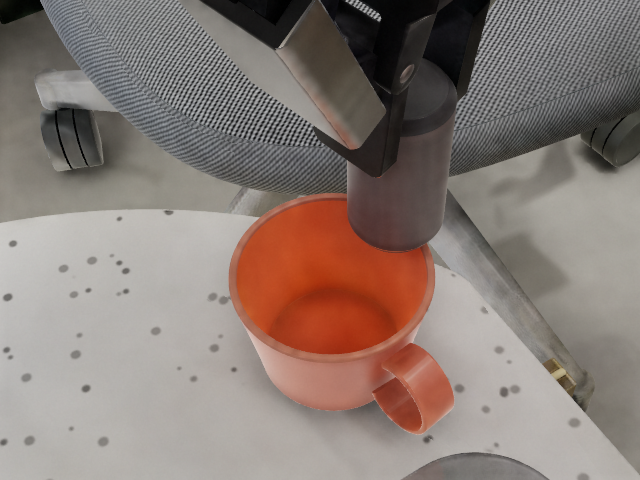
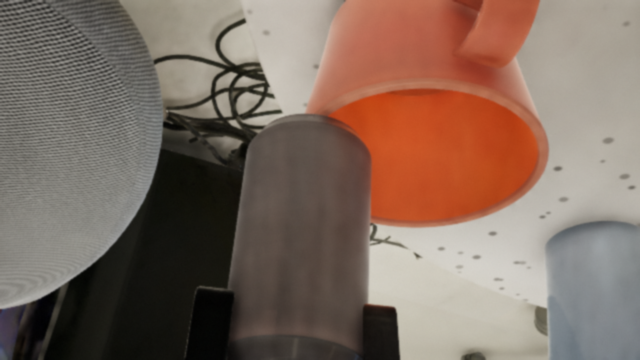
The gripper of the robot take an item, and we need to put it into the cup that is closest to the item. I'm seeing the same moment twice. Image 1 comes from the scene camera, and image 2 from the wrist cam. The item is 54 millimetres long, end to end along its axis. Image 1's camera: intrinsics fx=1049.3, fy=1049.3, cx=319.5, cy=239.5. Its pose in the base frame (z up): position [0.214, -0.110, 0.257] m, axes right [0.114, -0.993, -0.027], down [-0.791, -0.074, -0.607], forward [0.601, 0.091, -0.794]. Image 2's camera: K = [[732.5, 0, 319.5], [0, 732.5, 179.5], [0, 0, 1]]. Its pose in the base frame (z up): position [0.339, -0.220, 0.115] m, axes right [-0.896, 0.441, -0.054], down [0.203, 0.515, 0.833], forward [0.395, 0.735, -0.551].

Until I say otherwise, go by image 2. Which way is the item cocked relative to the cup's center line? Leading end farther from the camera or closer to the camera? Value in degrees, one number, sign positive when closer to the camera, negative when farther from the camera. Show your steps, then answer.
Leading end at (310, 146)
30 mm back along its center line: (300, 265)
If it were straight, that would be at (301, 266)
The difference has a component of 0.3 px closer to the camera
At about 2.27 px/mm, that's 0.3 / 2.27 = 0.1 mm
Its back end leans asin(0.1 / 30) = 0° that way
=> 0
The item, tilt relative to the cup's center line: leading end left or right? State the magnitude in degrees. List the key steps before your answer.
Leading end at (310, 146)
30 mm back along its center line: (300, 265)
If it were straight, that would be at (301, 266)
The difference has a component of 0.7 px left
At about 4.92 px/mm, that's 0.7 / 4.92 = 0.1 mm
Its back end leans asin(0.1 / 30) = 0° that way
=> 0 degrees
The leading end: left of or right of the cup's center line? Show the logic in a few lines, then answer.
Leading end at (310, 146), cup at (418, 166)
Gap along the axis ≈ 0.1 mm
Pushed straight in, it lands at (310, 145)
Its miss has a component of 108.5 px left
Scale that way ≈ 4.39 px/mm
Offset = 108.5 / 4.39 = 24.7 mm
=> Left
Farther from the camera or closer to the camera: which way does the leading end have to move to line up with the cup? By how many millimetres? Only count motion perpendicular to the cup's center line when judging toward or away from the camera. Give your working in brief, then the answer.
Image 2: leading end at (310, 146), cup at (418, 166)
Image 1: leading end at (394, 220), cup at (331, 271)
Let g be the gap along the axis, d the offset away from image 2's camera, and s the offset to the right in image 2
s ≈ -24.7 mm
In image 2 it looks -5.0 mm out along the axis: 0.82 g + 0.57 d + 0.05 s = -5.0
In image 1 it looks 18.9 mm across the axis (right is positive): -0.85 d - 0.53 s = 18.9
Solving: g = 0.2 mm, d = -6.8 mm
=> Farther, 6.8 mm
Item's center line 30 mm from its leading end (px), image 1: (398, 150)
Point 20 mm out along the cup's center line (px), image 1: (330, 227)
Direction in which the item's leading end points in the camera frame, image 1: [0.02, 0.61, 0.79]
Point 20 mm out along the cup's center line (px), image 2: (420, 242)
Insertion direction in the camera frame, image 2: [0.05, -0.83, 0.55]
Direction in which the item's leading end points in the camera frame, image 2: [0.06, -0.83, 0.55]
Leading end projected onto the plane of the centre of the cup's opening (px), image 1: (394, 220)
